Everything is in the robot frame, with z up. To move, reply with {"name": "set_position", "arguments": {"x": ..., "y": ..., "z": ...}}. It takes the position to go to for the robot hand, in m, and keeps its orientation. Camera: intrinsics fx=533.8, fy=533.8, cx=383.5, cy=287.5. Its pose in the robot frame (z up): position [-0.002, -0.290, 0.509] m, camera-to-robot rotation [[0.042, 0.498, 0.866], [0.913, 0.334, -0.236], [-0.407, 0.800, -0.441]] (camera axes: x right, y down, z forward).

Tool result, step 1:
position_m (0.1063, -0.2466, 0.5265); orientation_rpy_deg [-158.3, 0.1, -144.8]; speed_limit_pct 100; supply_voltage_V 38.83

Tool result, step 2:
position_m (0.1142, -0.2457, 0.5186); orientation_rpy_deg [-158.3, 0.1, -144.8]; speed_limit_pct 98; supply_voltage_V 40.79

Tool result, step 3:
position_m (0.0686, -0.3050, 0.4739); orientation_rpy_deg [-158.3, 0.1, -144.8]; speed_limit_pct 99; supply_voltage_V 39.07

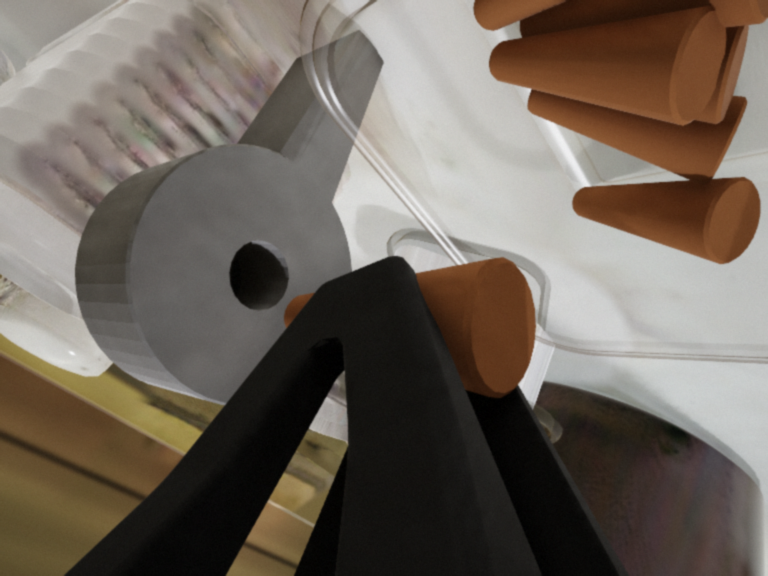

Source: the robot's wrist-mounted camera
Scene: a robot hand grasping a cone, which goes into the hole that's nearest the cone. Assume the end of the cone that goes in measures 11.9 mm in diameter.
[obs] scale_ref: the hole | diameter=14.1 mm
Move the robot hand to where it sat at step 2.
{"name": "set_position", "arguments": {"x": 0.1142, "y": -0.2457, "z": 0.5186}}

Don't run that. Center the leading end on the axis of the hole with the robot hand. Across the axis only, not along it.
{"name": "set_position", "arguments": {"x": 0.0683, "y": -0.3052, "z": 0.4648}}

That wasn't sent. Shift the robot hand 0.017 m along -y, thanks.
{"name": "set_position", "arguments": {"x": 0.0686, "y": -0.3220, "z": 0.4739}}
